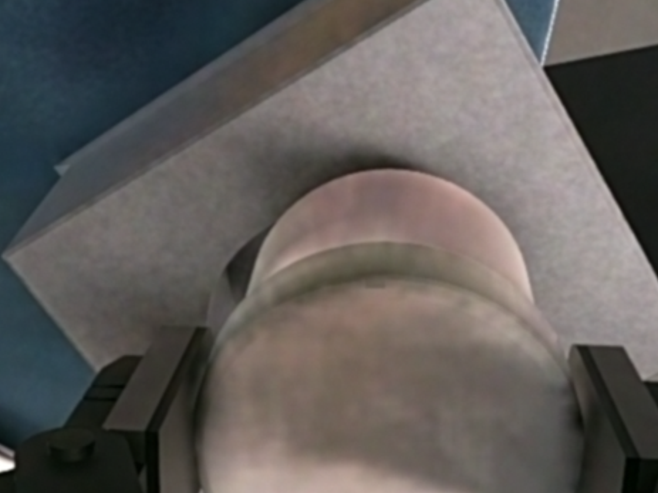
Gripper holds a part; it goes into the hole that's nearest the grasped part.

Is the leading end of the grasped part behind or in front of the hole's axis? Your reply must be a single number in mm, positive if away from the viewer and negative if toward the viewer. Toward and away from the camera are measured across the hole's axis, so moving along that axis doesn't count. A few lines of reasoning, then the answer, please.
Leading end at (388, 293), hole at (346, 337)
Gap along the axis ≈ 9.1 mm
Pushed straight in, it lands at (388, 270)
Its miss has a component of 68.0 px toward the viewer
Scale that way ≈ 4.82 px/mm
Offset = 68.0 / 4.82 = 14.1 mm
Final answer: -14.1
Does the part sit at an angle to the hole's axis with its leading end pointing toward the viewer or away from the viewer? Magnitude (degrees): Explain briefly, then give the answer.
If it were straight, the part would be seen about 26° from end-on
It's seen about 26° from end-on
Its rear end leans 26 - 26 = 0°
Final answer: 0°
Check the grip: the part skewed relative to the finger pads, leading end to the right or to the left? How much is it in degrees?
0°
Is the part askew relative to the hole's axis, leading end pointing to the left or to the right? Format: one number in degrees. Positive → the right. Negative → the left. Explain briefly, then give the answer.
Leading end at (388, 293)
30 mm back along its center line: (386, 382)
If it were straight, that would be at (390, 383)
The difference has a component of 3.4 px to the left
At about 6.74 px/mm, that's 3.4 / 6.74 = 0.5 mm
Its rear end leans asin(0.5 / 30) = 1° that way, so its leading end points to the right
Final answer: 1
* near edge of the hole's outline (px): (348, 206)
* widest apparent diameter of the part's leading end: 268 px
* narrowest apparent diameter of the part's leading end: 238 px
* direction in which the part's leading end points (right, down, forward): [0.08, -0.43, 0.90]
